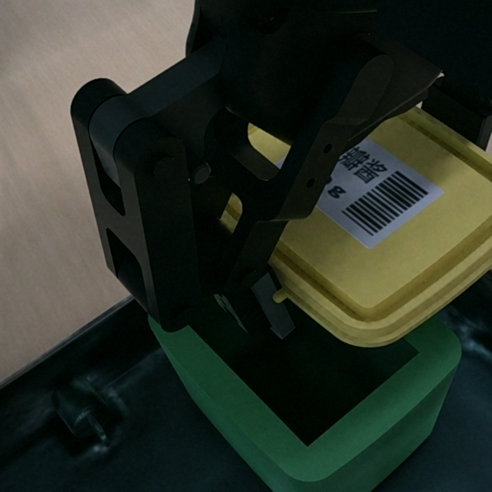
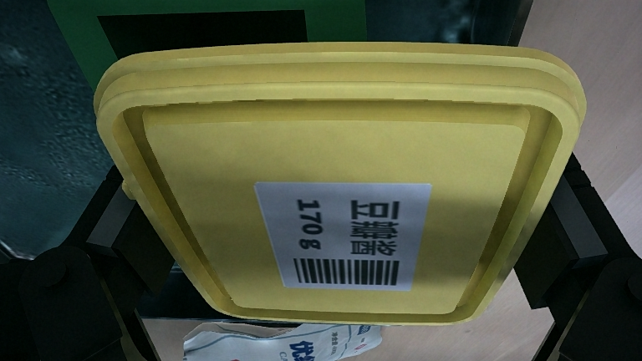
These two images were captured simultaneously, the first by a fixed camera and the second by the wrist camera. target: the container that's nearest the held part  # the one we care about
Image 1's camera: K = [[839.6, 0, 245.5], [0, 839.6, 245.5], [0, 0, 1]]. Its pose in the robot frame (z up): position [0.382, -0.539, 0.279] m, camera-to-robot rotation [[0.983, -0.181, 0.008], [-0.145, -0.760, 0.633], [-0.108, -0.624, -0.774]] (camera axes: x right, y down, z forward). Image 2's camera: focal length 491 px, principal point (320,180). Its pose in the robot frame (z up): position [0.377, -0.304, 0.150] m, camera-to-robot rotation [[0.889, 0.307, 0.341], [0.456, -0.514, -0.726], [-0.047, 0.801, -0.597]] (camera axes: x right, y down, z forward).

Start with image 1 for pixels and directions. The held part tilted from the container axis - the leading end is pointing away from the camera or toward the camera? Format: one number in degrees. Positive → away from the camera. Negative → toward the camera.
1

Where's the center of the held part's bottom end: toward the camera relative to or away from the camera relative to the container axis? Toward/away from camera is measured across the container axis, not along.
away

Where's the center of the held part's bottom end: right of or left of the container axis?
right

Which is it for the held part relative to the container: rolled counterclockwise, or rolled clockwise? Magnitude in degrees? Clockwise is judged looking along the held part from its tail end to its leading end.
counterclockwise, 1°

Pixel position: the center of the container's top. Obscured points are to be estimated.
(298,330)

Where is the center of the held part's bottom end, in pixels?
(347,199)

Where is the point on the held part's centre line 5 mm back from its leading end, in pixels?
(347,188)

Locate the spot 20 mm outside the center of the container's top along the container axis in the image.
(294,292)

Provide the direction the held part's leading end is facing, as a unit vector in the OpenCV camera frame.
[0.11, 0.61, 0.78]

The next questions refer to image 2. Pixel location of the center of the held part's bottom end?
(331,216)

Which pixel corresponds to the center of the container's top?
(235,114)

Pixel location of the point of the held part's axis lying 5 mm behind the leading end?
(330,238)

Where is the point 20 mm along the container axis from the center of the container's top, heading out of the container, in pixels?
(222,175)

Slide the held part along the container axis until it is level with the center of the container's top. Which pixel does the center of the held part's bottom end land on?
(336,97)

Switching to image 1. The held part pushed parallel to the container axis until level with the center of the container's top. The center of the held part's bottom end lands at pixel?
(349,271)
